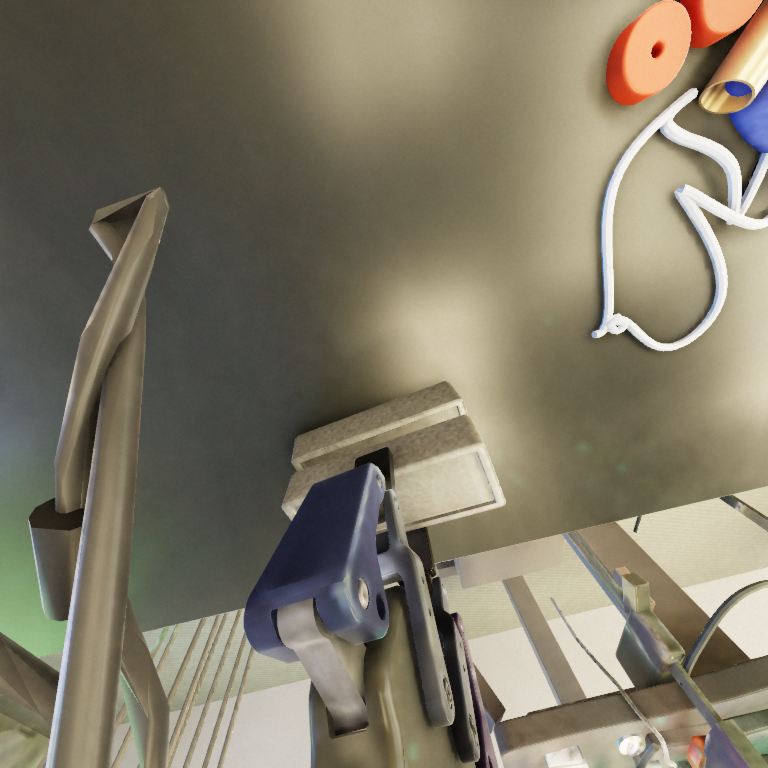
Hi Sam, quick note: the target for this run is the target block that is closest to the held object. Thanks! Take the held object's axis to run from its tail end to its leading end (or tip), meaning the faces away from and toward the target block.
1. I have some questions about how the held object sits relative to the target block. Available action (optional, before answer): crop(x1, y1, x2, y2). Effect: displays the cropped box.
crop(190, 310, 540, 660)
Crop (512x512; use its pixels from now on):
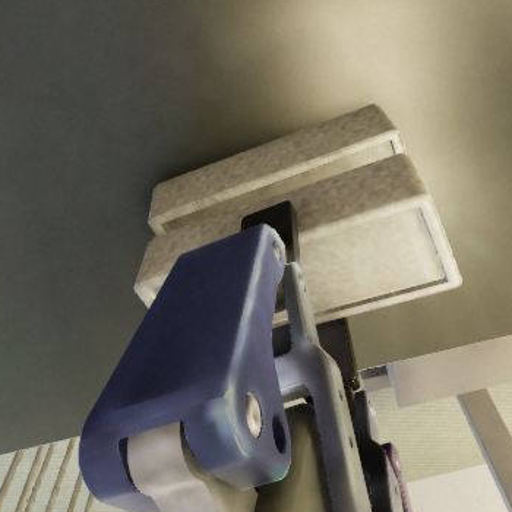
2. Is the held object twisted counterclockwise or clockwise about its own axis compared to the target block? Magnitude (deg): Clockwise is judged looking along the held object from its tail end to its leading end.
counterclockwise, 4°
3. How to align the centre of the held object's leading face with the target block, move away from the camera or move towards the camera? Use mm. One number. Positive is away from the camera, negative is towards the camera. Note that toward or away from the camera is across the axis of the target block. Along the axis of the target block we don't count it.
-2.8
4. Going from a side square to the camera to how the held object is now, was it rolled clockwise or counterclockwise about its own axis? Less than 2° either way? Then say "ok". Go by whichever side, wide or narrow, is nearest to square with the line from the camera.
counterclockwise
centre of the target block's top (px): x=287, y=213
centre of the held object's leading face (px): x=290, y=234
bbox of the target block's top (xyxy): [144, 127, 422, 289]
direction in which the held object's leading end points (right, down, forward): [0.05, -0.41, 0.91]
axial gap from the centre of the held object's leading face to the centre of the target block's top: 11.2 mm
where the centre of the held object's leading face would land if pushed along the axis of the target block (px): x=287, y=218
